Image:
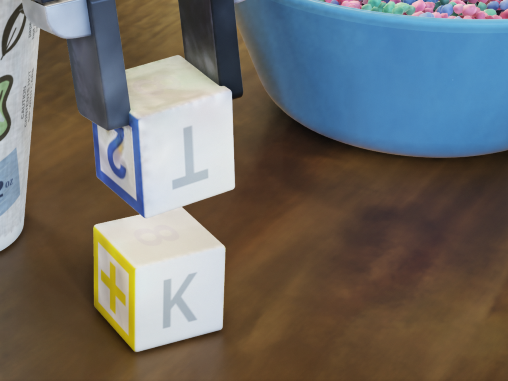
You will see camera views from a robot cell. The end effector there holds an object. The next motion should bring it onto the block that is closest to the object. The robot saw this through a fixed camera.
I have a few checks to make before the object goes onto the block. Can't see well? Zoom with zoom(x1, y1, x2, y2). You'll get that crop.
zoom(0, 20, 310, 330)
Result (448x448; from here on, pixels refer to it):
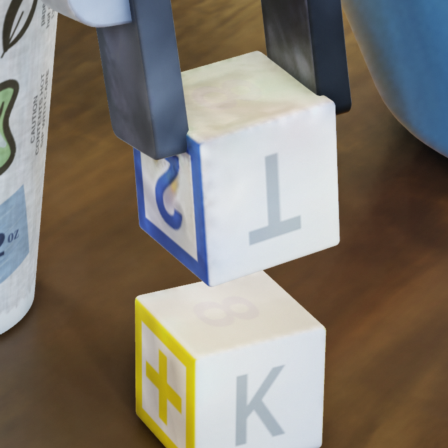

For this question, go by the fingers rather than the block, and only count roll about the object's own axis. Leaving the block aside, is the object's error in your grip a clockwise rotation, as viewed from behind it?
No

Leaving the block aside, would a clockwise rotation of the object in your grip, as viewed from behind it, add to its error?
No

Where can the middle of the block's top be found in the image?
[229, 310]

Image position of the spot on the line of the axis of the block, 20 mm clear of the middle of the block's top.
[230, 221]

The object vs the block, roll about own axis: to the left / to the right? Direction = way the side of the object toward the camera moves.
right

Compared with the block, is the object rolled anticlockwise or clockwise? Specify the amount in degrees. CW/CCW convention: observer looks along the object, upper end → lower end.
anticlockwise, 3 deg

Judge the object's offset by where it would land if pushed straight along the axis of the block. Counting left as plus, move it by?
1.7 mm

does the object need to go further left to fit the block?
yes

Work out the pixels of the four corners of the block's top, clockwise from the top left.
[132, 294], [261, 265], [329, 327], [195, 359]

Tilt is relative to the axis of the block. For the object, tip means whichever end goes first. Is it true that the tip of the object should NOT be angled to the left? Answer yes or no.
no

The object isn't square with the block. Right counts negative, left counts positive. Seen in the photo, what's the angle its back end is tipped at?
4°

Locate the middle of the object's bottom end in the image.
[238, 237]

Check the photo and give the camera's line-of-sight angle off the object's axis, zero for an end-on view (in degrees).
61 deg

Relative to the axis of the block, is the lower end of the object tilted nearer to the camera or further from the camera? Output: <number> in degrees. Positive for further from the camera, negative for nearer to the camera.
2

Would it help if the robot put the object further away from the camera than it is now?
Yes

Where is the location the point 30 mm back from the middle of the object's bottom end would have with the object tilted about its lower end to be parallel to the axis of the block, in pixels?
[240, 97]

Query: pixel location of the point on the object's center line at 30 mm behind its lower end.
[230, 100]

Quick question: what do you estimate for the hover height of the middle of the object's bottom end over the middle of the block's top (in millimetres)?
17.7 mm

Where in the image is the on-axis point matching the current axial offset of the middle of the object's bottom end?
[230, 232]

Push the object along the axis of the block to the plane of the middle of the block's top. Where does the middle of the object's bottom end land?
[237, 315]

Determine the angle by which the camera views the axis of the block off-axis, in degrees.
61 deg
